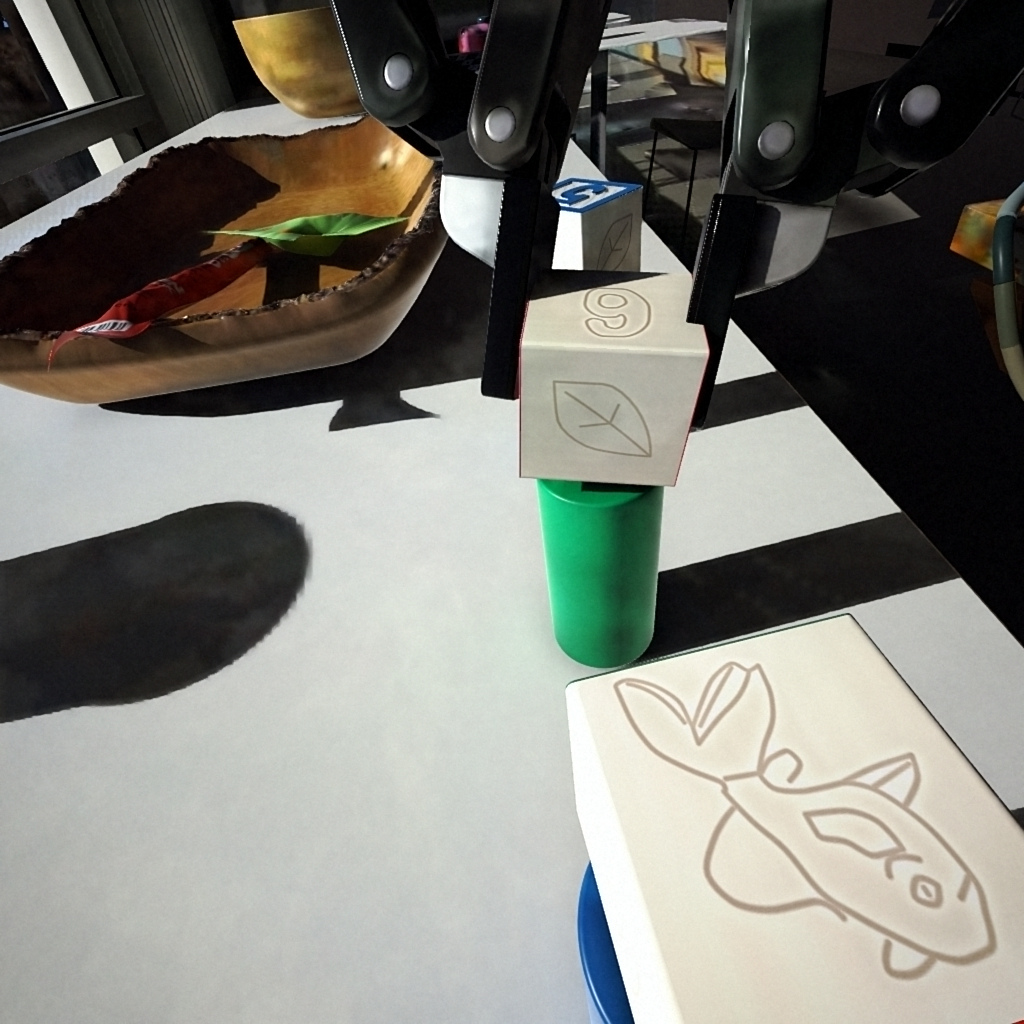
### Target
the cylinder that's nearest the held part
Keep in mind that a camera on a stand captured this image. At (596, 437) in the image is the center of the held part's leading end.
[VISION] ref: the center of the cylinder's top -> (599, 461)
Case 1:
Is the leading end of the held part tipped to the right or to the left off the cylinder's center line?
Left
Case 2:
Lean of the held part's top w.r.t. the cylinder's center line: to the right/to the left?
Right
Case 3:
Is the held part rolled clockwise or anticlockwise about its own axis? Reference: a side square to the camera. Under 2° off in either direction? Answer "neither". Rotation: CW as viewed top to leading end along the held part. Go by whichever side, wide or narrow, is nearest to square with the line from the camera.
Anticlockwise
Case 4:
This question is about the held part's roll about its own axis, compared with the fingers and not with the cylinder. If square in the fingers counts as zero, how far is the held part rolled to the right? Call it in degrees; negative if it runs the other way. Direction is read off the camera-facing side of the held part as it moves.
10
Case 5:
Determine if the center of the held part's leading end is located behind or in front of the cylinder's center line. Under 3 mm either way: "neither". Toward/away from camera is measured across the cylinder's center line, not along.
neither
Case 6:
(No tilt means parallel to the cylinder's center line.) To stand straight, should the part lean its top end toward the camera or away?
away
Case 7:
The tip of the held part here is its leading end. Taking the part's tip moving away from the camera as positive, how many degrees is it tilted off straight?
4°
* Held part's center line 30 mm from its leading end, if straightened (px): (594, 300)
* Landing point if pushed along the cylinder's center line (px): (597, 460)
